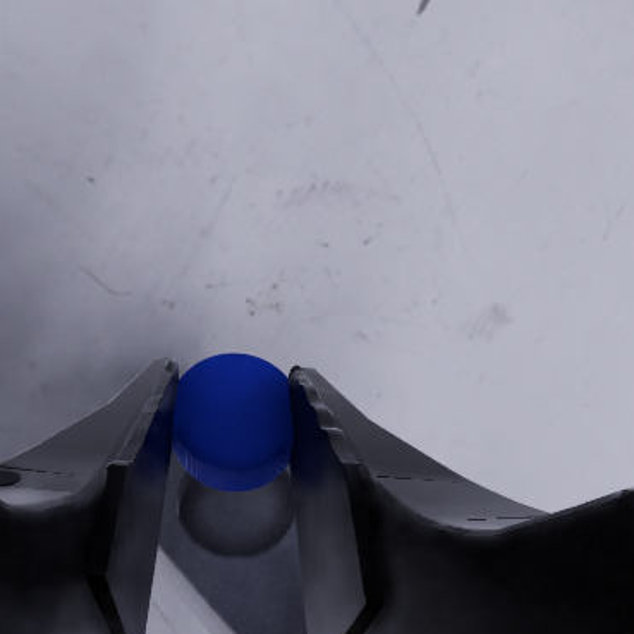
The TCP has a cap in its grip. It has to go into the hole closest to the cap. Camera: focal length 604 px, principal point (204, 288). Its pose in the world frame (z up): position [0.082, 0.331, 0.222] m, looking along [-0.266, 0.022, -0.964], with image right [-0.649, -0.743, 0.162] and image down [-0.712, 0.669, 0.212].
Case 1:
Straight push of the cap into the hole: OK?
Not yet. Swing the cap's back end 4° left and 8° away from the camera, pivoting on its leading end. Then push it straight in.
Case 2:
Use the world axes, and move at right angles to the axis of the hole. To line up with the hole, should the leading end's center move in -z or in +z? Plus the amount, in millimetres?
+z, 0.4 mm
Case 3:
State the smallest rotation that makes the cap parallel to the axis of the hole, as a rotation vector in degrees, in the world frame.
[4, 8, 2]
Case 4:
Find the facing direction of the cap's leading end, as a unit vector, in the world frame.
[-0.67, 0.45, -0.59]
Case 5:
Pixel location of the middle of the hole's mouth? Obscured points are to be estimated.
(236, 497)
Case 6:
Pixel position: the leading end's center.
(233, 430)
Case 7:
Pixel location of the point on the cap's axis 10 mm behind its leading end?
(235, 410)
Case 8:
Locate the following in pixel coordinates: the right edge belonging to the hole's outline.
(296, 493)
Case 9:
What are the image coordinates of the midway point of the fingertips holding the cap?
(236, 355)
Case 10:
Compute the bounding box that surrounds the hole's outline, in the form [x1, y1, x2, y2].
[176, 445, 296, 557]
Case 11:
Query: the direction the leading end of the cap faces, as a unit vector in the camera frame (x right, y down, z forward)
[0.00, 0.65, 0.76]
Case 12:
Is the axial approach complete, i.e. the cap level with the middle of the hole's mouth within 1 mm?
no
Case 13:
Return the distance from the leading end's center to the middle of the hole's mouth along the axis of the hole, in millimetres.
30.6 mm
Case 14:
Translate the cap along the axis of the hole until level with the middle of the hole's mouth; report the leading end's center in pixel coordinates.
(238, 495)
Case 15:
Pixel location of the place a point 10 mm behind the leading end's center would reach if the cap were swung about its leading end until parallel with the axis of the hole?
(231, 405)
